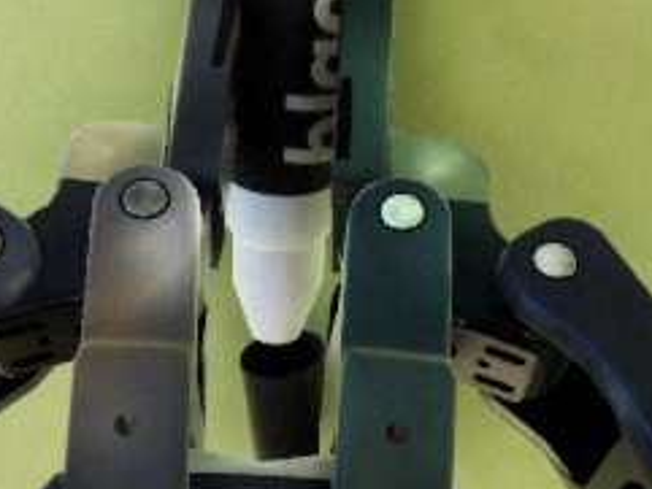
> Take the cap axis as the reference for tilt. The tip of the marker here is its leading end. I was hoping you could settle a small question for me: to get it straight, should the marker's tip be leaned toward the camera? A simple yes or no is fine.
Yes
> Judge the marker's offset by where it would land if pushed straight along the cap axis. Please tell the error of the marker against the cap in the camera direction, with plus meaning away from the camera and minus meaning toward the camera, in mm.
-2.1 mm
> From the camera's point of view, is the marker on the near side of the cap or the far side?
The near side.
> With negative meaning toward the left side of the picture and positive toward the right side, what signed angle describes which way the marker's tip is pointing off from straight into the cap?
-13°
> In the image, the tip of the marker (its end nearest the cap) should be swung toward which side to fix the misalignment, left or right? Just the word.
right
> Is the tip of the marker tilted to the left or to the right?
The tip is tilted to the left.
